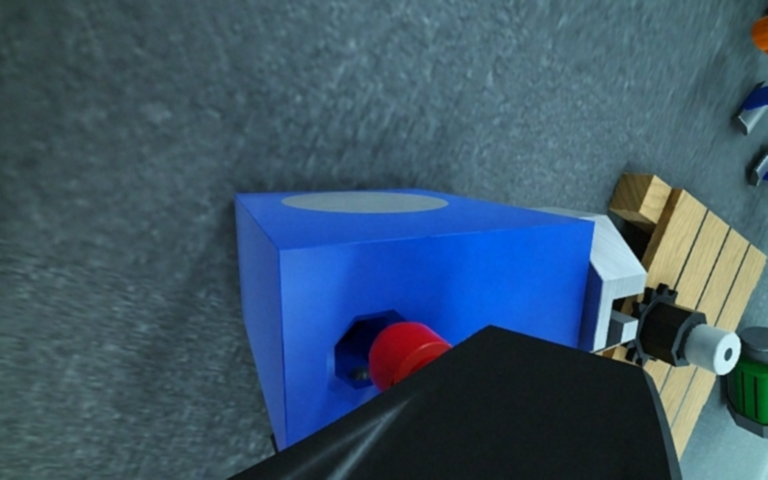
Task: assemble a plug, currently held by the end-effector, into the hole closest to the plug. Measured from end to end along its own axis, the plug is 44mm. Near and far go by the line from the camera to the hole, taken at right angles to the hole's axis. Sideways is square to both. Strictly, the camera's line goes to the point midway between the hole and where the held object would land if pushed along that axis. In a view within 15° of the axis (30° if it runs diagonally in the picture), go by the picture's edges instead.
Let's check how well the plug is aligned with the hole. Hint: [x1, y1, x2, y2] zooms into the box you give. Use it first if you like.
[260, 220, 520, 480]
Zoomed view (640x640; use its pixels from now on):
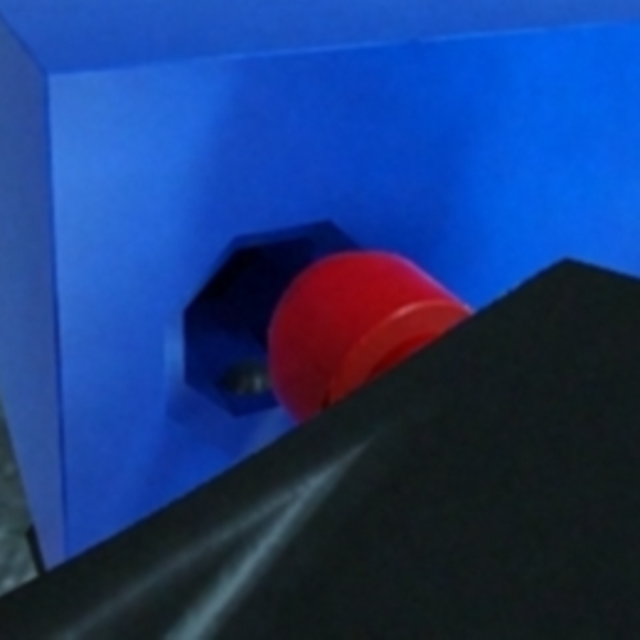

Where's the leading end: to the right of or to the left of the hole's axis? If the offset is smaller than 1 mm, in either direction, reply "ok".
Right

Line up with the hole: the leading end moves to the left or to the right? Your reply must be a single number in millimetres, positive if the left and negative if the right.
4.5

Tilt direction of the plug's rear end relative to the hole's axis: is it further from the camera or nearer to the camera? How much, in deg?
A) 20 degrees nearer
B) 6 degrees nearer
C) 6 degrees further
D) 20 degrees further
C

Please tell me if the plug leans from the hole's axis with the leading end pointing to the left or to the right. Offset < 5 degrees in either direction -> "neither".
neither

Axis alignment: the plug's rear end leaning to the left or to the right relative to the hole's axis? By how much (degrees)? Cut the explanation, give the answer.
0 degrees

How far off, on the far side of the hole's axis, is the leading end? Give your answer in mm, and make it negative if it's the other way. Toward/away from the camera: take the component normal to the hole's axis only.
-1.4

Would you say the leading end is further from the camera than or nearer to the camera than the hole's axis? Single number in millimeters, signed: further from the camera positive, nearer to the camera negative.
-1.4

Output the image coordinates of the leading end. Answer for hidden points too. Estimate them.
[329, 315]

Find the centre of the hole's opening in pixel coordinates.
[281, 340]

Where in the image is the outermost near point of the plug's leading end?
[290, 271]

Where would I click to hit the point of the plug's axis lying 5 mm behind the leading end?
[360, 346]

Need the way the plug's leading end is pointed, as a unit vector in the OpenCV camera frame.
[-0.49, -0.28, 0.83]

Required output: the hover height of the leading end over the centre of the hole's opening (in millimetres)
4.1

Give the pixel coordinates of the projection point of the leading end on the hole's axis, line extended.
[301, 362]

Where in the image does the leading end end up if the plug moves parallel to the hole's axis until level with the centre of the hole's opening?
[309, 295]
